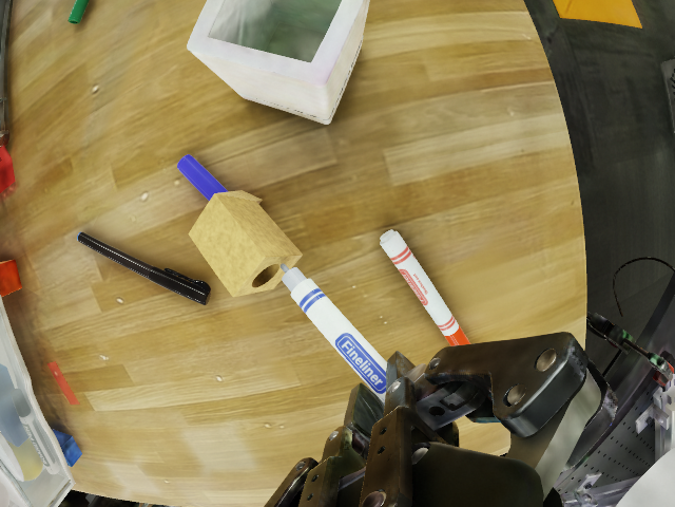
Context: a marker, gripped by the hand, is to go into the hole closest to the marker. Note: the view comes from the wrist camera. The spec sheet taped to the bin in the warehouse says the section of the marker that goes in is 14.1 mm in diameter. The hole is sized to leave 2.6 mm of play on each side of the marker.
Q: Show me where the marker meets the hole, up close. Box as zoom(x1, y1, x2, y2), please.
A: zoom(220, 220, 340, 340)
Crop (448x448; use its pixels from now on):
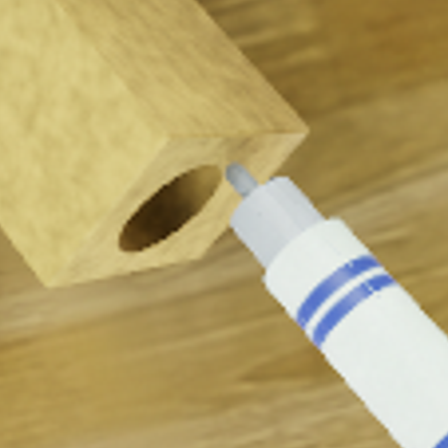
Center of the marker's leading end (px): (228, 165)
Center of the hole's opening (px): (170, 209)
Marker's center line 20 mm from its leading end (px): (312, 263)
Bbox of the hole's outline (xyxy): [117, 163, 222, 253]
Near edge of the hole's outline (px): (154, 192)
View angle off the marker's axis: 65°
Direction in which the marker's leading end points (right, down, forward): [-0.65, -0.68, 0.33]
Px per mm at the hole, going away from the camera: 2.3
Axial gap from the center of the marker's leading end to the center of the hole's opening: 1 mm
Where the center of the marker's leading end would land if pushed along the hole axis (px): (225, 161)
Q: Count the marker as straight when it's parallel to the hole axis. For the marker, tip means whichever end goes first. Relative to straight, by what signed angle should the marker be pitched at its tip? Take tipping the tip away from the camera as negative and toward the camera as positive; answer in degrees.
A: +5°
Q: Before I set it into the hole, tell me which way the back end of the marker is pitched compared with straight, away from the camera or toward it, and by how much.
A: Toward the camera by 5°
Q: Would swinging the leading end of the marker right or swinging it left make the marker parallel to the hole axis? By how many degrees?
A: 1° left
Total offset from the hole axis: 11 mm
